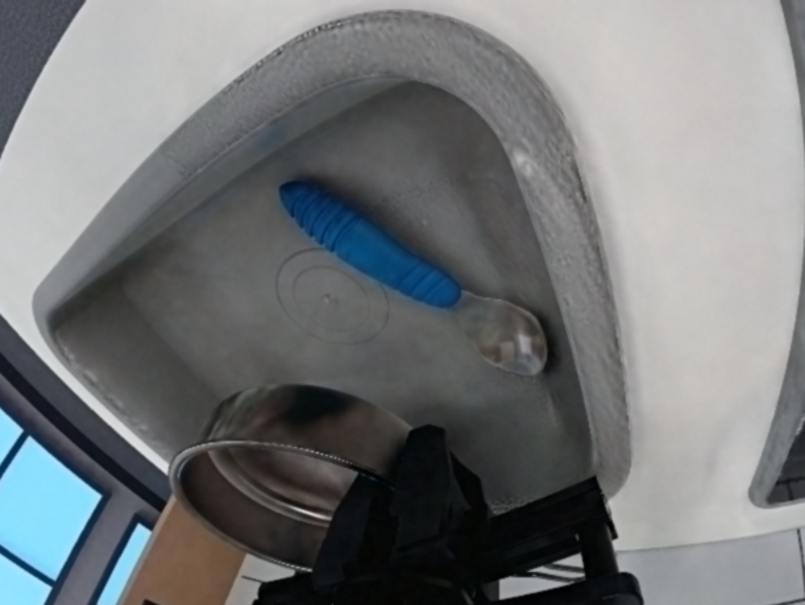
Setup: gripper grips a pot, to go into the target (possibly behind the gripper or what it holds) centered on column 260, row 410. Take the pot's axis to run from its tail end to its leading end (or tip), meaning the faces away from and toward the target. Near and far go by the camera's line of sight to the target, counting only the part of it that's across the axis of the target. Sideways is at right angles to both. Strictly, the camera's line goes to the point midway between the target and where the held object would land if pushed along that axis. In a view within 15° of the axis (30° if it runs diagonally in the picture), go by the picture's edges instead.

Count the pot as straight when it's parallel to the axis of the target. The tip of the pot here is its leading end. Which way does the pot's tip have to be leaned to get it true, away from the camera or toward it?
Toward

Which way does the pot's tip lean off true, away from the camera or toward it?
Away

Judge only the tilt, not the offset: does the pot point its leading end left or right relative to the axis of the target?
Left

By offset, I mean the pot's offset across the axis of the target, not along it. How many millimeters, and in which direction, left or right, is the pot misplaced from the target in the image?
28.7 mm, right

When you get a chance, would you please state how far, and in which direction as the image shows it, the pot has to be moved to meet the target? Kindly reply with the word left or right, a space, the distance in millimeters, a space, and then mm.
left 28.7 mm

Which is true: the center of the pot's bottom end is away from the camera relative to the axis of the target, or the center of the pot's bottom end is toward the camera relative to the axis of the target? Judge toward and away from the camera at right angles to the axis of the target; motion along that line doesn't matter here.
Away

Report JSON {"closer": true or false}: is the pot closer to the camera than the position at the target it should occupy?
{"closer": false}
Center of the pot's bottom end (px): (322, 460)
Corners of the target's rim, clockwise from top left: (31, 326), (451, 14), (609, 510), (225, 505)
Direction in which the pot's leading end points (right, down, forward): [0.16, -0.70, 0.69]
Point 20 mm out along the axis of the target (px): (237, 454)
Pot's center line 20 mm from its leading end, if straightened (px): (303, 507)
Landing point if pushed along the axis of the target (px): (328, 446)
